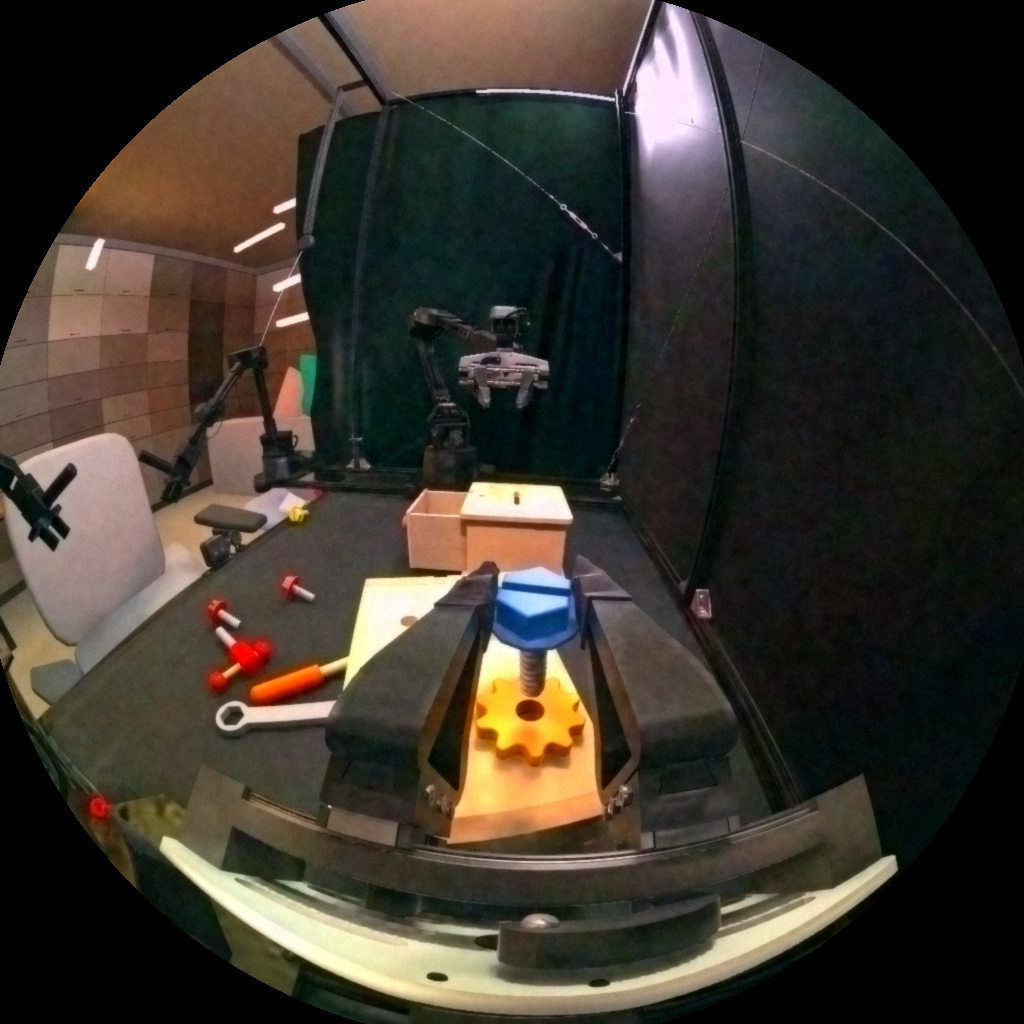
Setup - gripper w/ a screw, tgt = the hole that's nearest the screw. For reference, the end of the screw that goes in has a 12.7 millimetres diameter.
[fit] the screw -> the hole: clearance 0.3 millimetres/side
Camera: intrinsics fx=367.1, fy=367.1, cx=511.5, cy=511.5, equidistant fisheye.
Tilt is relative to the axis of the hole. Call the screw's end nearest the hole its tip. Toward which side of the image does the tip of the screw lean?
Right
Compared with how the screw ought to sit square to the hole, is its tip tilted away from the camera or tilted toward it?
Away from the camera
